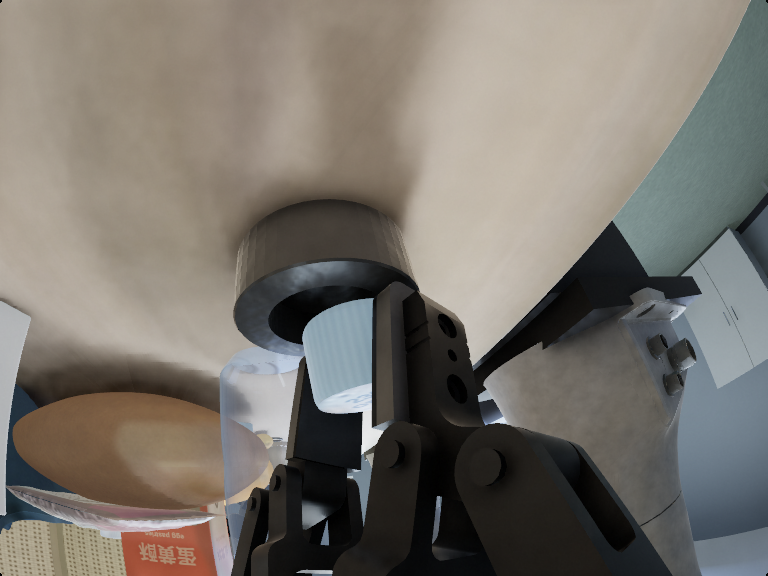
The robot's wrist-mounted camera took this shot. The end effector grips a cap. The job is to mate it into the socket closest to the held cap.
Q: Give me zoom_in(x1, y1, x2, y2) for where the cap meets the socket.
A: zoom_in(200, 150, 510, 460)
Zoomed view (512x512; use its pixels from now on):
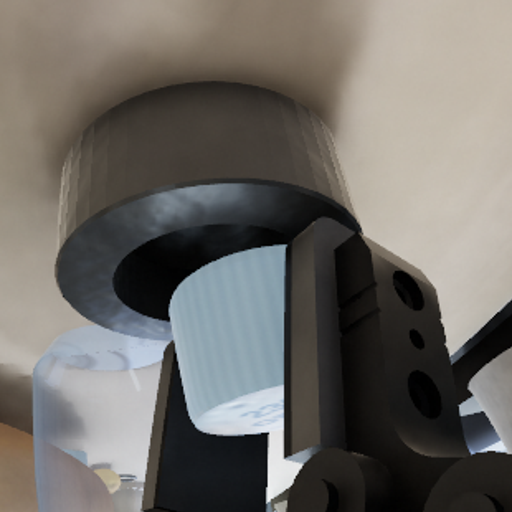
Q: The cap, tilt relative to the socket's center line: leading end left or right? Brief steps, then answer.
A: Leading end at (260, 293)
10 mm back along its center line: (272, 343)
If it were straight, that would be at (269, 343)
The difference has a component of 2.6 px right
At about 5.72 px/mm, that's 2.6 / 5.72 = 0.5 mm
Its tail end leans asin(0.5 / 10) = 3° that way, so its leading end points left
Final answer: Left
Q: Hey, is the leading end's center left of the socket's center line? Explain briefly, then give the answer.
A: Leading end at (260, 293), socket at (212, 281)
Gap along the axis ≈ 3.0 mm
Pushed straight in, it lands at (258, 279)
Its miss has a component of 45.5 px right
Scale that way ≈ 5.43 px/mm
Offset = 45.5 / 5.43 = 8.4 mm
Final answer: No
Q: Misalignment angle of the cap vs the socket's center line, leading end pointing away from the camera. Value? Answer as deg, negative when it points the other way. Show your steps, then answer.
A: Leading end at (260, 293)
10 mm back along its center line: (272, 343)
If it were straight, that would be at (269, 343)
The difference has a component of 0.3 px away from the camera
At about 2.08 px/mm, that's 0.3 / 2.08 = 0.1 mm
Its tail end leans asin(0.1 / 10) = 1° that way, so its leading end points toward the camera
Final answer: -1
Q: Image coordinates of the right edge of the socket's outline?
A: (310, 266)
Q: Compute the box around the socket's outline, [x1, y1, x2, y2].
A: [113, 223, 310, 323]
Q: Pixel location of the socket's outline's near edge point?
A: (200, 225)
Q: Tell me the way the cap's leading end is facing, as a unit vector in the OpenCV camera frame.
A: [-0.23, -0.82, 0.52]
